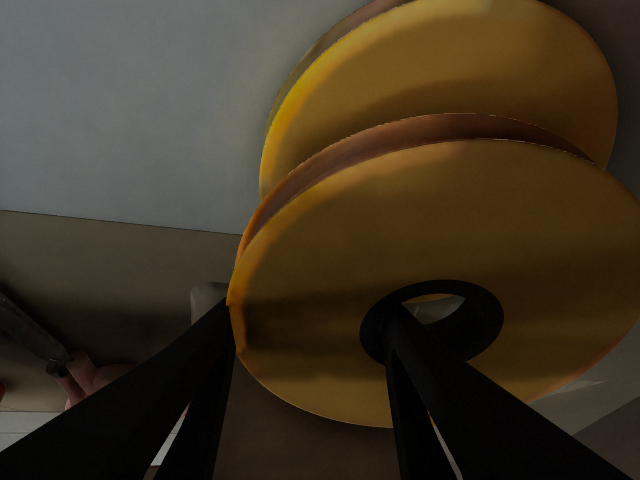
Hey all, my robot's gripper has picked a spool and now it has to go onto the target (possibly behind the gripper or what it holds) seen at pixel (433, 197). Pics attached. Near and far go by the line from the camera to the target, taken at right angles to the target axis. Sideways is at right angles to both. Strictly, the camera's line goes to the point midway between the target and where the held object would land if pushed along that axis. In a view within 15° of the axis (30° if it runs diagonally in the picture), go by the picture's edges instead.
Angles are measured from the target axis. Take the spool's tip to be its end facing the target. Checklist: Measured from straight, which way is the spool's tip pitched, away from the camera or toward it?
The tip is pitched 7° away from the camera.

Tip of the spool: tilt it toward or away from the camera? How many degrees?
Toward, 7°

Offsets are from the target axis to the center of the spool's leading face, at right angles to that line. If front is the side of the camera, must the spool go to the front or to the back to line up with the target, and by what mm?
To the front, 12.7 mm.

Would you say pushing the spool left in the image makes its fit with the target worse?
Yes
